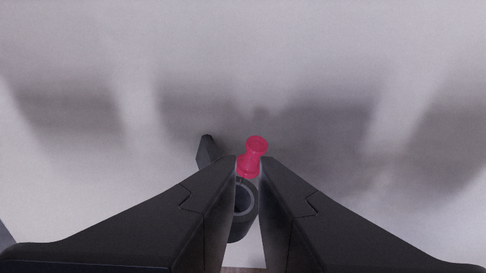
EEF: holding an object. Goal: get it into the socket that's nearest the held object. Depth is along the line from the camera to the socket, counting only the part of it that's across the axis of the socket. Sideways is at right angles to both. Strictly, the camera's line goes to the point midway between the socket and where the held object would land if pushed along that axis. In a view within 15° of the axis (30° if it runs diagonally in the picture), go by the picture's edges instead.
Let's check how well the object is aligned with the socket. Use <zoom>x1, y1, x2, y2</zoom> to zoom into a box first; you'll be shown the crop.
<zoom>120, 110, 280, 270</zoom>
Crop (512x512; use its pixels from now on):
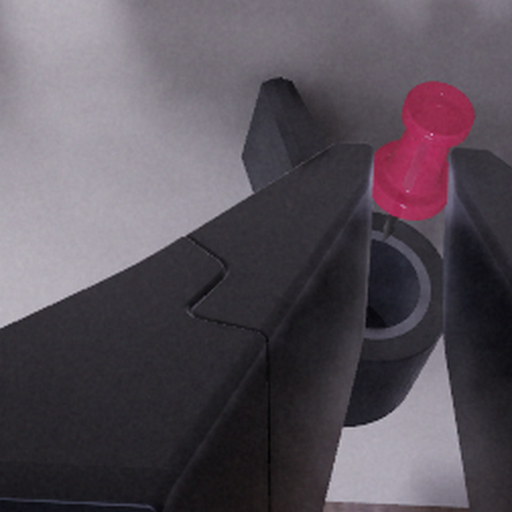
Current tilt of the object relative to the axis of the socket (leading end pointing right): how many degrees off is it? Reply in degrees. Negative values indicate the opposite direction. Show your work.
Leading end at (383, 242)
20 mm back along its center line: (431, 128)
If it were straight, that would be at (433, 130)
The difference has a component of 2.7 px left
At about 10.62 px/mm, that's 2.7 / 10.62 = 0.3 mm
Its tail end leans asin(0.3 / 20) = 1° that way, so its leading end points right
Answer: 1
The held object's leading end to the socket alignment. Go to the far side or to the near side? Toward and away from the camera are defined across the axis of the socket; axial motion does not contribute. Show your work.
Leading end at (383, 242), socket at (370, 282)
Gap along the axis ≈ 14.8 mm
Pushed straight in, it lands at (351, 311)
Its miss has a component of 33.4 px to the near side
Scale that way ≈ 7.38 px/mm
Offset = 33.4 / 7.38 = 4.5 mm
Answer: Far side
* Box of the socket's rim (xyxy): [319, 238, 420, 329]
